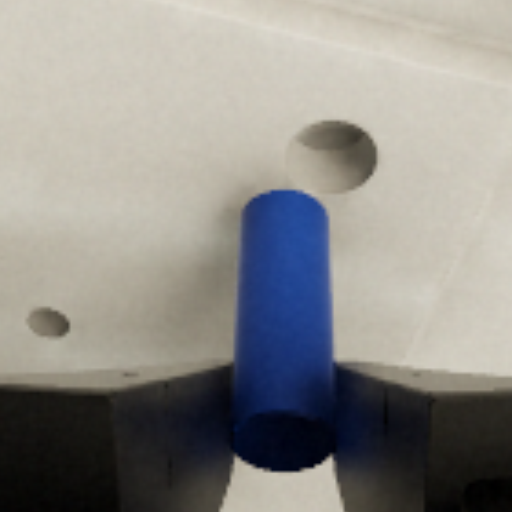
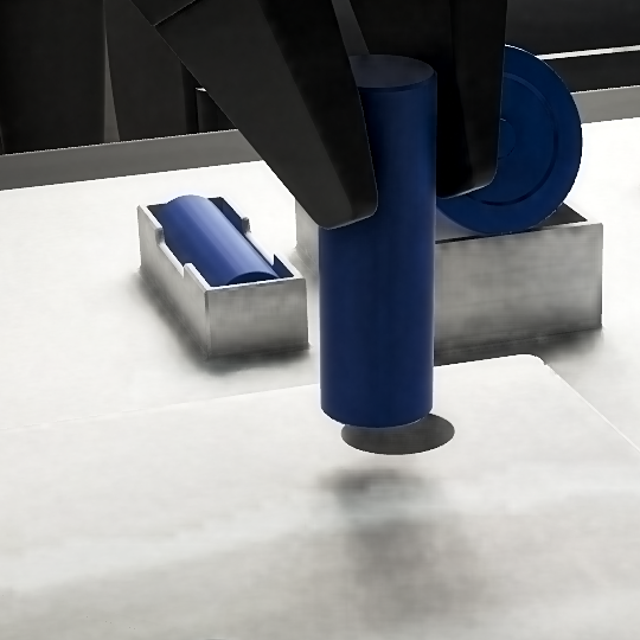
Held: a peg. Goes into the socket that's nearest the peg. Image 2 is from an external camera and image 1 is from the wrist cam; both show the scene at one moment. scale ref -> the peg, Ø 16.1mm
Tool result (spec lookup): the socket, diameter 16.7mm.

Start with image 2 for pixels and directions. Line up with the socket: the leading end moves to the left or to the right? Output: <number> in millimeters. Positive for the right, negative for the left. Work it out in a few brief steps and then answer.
Leading end at (376, 406), socket at (397, 431)
Gap along the axis ≈ 8.5 mm
Pushed straight in, it lands at (378, 461)
Its miss has a component of 20.1 px to the left
Scale that way ≈ 6.81 px/mm
Offset = 20.1 / 6.81 = 3.0 mm
Final answer: +3.0
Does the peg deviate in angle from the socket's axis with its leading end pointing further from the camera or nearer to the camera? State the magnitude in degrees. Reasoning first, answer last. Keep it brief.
If it were straight, the peg would be seen about 68° from end-on
It's seen about 65° from end-on
Its tail end leans 68 - 65 = 3° nearer to the camera, so its leading end points further from the camera
Final answer: 3° further
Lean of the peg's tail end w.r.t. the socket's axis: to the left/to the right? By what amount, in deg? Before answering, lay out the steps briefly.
Leading end at (376, 406)
30 mm back along its center line: (376, 207)
If it were straight, that would be at (371, 204)
The difference has a component of 5.7 px to the right
At about 7.3 px/mm, that's 5.7 / 7.3 = 0.8 mm
Its tail end leans asin(0.8 / 30) = 2° that way, so its leading end points to the left
Final answer: 2° right
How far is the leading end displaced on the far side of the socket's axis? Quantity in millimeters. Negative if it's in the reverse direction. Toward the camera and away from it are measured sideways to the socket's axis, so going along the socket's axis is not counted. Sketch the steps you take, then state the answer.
Image 2: leading end at (376, 406), socket at (397, 431)
Image 1: leading end at (284, 220), socket at (331, 159)
Let g be the gap along the axis, d the offset away from image 2's camera, and s the offset to the right in image 2
s ≈ -3.0 mm
In image 2 it looks 3.6 mm out along the axis: 0.92 g + 0.39 d = 3.6
In image 1 it looks 10.6 mm out along the axis: 0.6 g - 0.63 d + 0.49 s = 10.6
Solving: g = 8.6 mm, d = -11.0 mm
Final answer: -11.0
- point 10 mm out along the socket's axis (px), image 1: (333, 193)
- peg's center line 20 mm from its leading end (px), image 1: (284, 302)
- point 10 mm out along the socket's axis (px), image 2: (396, 368)
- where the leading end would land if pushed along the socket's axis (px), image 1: (284, 191)
